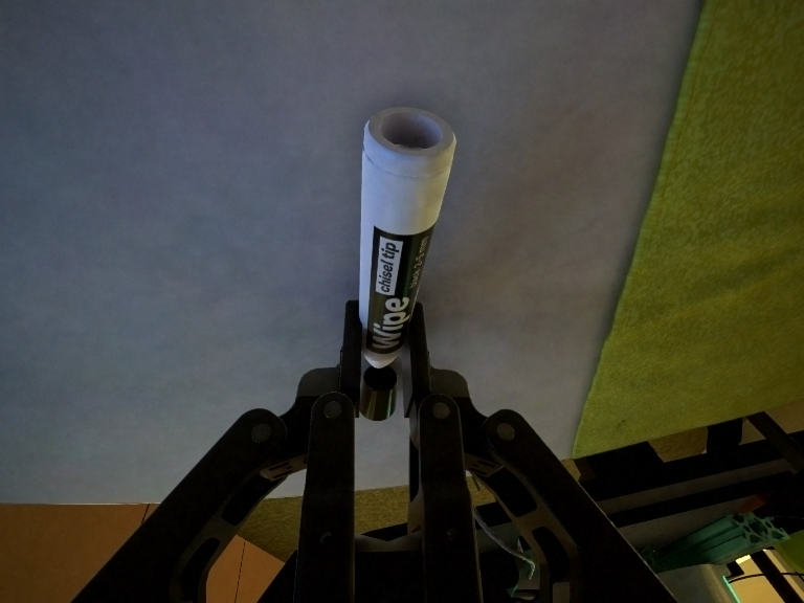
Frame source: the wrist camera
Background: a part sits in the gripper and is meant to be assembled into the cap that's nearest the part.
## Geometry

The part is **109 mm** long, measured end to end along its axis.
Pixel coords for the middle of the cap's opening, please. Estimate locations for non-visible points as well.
[380, 376]

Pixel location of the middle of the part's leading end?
[378, 359]

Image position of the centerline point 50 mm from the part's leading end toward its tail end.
[387, 298]

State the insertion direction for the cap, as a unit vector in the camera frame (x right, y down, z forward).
[-0.13, 0.77, 0.63]

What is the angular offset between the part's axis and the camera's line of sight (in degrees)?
24 degrees

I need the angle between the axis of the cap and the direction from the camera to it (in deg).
38 degrees

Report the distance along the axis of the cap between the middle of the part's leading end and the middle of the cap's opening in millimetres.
12.4 mm

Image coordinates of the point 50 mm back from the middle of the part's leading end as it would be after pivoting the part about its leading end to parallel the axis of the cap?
[390, 268]

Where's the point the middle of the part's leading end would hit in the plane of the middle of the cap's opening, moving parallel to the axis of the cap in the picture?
[376, 377]

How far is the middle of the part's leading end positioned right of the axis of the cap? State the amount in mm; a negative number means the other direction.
-1.8

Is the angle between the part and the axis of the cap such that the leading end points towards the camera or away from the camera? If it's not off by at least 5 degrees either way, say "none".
Away

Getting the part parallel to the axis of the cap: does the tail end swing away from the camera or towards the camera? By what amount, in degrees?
Away, 17 degrees

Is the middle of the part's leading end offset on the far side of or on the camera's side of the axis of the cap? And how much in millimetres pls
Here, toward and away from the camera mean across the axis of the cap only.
Camera's side, 0.4 mm
